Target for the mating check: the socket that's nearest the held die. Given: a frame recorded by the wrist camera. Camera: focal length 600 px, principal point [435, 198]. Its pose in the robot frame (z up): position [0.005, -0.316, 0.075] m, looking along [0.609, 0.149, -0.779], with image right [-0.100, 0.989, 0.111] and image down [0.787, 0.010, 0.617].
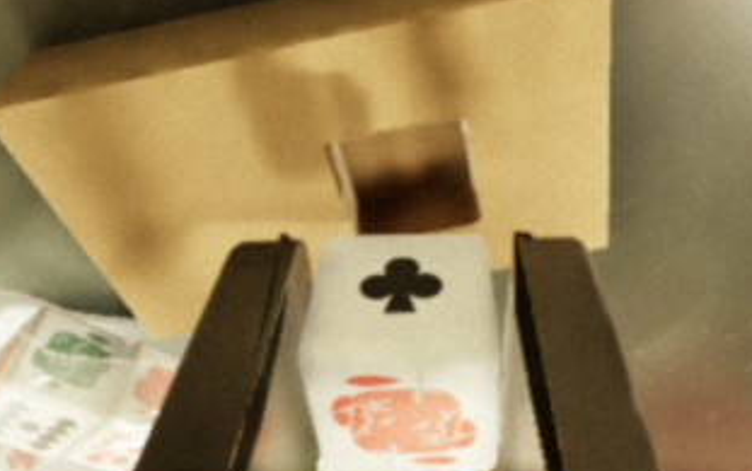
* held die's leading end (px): [409, 290]
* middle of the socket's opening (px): [407, 185]
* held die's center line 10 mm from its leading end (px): [405, 366]
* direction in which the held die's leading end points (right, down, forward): [0.00, -0.56, 0.83]
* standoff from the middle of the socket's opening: 18 mm
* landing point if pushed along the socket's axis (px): [398, 188]
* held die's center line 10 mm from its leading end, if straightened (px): [417, 371]
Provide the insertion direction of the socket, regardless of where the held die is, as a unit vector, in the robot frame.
[0.00, 0.00, -1.00]
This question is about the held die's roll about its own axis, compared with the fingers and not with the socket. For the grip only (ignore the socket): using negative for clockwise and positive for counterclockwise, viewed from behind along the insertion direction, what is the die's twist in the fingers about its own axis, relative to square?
2°
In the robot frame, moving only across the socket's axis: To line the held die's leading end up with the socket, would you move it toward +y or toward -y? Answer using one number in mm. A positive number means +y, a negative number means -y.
+1
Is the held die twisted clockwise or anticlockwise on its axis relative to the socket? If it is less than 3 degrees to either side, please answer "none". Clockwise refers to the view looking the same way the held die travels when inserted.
clockwise
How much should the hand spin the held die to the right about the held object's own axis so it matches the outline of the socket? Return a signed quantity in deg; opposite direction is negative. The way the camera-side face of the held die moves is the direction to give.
-8
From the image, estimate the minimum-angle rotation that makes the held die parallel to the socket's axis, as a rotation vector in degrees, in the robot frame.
[-7, 4, 0]
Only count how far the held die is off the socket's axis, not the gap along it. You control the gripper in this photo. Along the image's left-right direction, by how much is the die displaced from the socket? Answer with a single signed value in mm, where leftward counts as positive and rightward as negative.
+1 mm
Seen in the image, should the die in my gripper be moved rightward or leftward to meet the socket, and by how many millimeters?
Rightward, 1 mm
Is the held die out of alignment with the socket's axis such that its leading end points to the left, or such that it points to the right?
right
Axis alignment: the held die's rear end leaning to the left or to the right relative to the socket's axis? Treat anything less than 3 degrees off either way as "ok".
left
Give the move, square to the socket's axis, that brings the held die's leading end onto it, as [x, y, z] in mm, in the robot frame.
[-0.5, 1.1, 0.0]
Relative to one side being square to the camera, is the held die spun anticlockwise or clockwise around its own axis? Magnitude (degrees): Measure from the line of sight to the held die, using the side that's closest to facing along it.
6 degrees anticlockwise
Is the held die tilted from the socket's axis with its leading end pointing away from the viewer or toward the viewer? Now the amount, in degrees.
5 degrees away
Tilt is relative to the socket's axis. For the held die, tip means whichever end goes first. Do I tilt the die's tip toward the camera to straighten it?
Yes.
